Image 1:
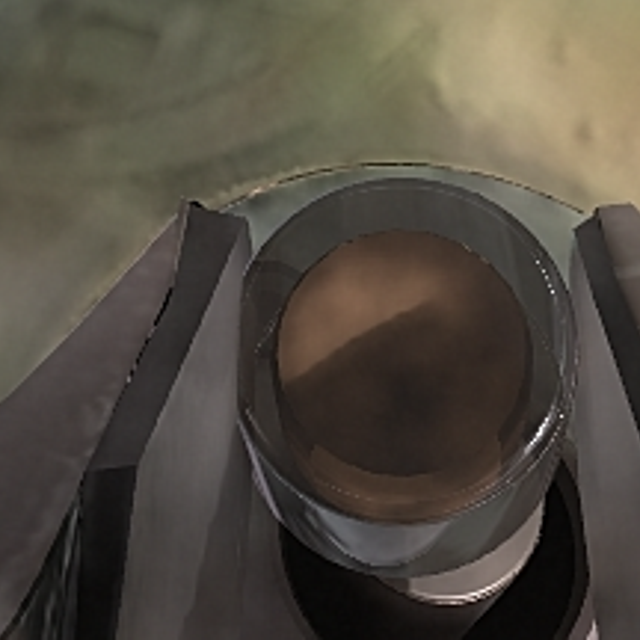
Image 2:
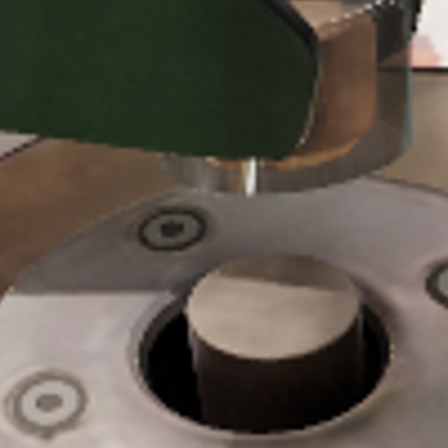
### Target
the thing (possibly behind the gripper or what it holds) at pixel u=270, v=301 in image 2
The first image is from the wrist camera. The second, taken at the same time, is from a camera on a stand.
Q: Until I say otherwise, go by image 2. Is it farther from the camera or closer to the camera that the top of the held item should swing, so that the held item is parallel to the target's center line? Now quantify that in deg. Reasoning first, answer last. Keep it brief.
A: If it were straight, the held item would be seen about 54° from end-on
It's seen about 68° from end-on
Its top leans 68 - 54 = 14° farther from the camera, so its lower end points closer to the camera
Final answer: 14 degrees closer

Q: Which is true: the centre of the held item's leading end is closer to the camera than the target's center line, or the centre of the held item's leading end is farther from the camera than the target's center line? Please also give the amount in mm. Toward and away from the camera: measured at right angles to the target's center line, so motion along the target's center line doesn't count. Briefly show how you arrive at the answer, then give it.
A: Image 2: lower end at (281, 153), target at (270, 301)
Image 1: lower end at (403, 409), target at (439, 488)
Let g be the gap along the axis, d the offset away from image 2's camera, and s the offset to the right in image 2
s ≈ 2.6 mm
In image 2 it looks 16.4 mm out along the axis: 0.73 g + 0.68 d - 0.01 s = 16.4
In image 1 it looks 2.8 mm out along the axis: 0.4 g - 0.78 d + 0.49 s = 2.8
Solving: g = 16.5 mm, d = 6.5 mm
Final answer: 6.5 mm farther

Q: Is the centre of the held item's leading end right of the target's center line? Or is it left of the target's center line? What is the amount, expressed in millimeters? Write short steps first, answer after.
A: Lower end at (281, 153), target at (270, 301)
Gap along the axis ≈ 16.6 mm
Pushed straight on, it lands at (290, 263)
Its miss has a component of 24.6 px right
Scale that way ≈ 9.53 px/mm
Offset = 24.6 / 9.53 = 2.6 mm
Final answer: 2.6 mm right

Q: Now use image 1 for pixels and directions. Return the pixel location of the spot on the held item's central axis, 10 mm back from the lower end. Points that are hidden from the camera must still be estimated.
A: (402, 368)

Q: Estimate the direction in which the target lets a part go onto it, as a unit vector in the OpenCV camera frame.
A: [-0.22, 0.60, 0.77]

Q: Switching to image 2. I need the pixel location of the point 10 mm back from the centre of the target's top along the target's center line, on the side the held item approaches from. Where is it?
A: (263, 237)

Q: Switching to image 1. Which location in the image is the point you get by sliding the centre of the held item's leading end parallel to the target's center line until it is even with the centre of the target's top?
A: (357, 482)
